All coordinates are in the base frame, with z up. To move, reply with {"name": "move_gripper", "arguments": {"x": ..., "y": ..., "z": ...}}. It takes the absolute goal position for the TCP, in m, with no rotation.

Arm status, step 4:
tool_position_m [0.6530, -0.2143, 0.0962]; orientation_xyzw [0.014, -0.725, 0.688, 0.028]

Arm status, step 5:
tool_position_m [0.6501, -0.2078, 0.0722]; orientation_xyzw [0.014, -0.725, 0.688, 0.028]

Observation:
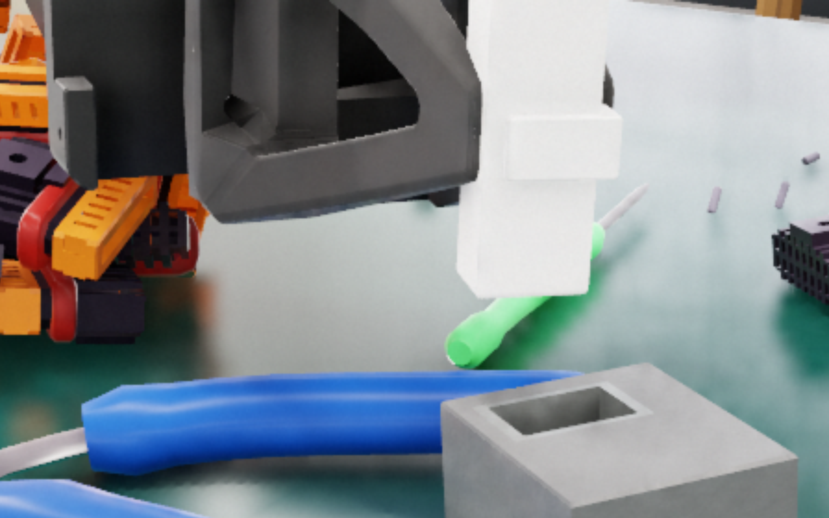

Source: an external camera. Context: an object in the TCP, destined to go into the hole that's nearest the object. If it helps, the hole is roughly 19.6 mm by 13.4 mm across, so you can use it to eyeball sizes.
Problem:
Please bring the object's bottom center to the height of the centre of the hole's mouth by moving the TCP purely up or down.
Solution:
{"name": "move_gripper", "arguments": {"x": 0.6501, "y": -0.2078, "z": 0.0541}}
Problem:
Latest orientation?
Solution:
[0.014, -0.725, 0.688, 0.028]
